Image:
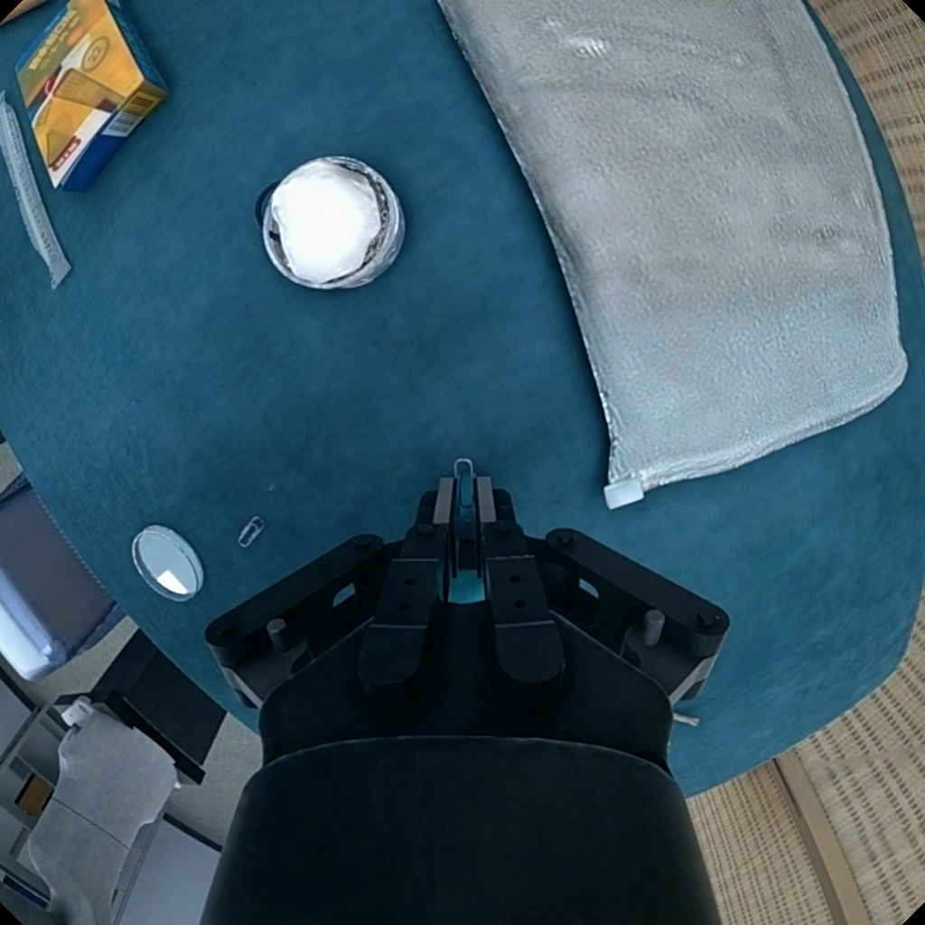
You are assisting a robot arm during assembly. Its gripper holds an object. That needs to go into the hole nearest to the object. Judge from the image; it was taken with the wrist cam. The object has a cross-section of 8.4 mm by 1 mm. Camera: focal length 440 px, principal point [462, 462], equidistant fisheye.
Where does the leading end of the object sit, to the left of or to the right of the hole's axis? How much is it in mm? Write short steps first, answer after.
Leading end at [467, 523], hole at [468, 542]
Gap along the axis ≈ 2.9 mm
Pushed straight in, it lands at [467, 529]
Its miss has a component of 1.7 px to the left
Scale that way ≈ 2.48 px/mm
Offset = 1.7 / 2.48 = 0.7 mm
Answer: 0.7 mm left

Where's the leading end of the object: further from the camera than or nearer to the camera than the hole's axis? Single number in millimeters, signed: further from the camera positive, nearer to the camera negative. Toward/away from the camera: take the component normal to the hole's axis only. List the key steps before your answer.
Leading end at [467, 523], hole at [468, 542]
Gap along the axis ≈ 2.9 mm
Pushed straight in, it lands at [467, 529]
Its miss has a component of 13.1 px further from the camera
Scale that way ≈ 1.3 px/mm
Offset = 13.1 / 1.3 = 10.1 mm
Answer: 10.1

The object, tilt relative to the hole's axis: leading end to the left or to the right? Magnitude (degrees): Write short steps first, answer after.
Leading end at [467, 523]
20 mm back along its center line: [465, 478]
If it were straight, that would be at [469, 478]
The difference has a component of 3.7 px to the left
At about 2.56 px/mm, that's 3.7 / 2.56 = 1.4 mm
Its tail end leans asin(1.4 / 20) = 4° that way, so its leading end points to the right
Answer: 4 degrees right

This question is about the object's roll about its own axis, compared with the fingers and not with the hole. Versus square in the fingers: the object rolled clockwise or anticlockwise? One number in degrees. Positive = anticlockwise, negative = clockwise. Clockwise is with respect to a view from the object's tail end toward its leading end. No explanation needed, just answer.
-1

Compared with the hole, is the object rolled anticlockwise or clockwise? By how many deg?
1 degree clockwise
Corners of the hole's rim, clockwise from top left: [454, 539], [482, 540], [482, 545], [454, 544]
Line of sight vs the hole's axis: 57 degrees
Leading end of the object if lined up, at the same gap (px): [468, 536]
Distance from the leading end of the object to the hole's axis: 10.1 mm
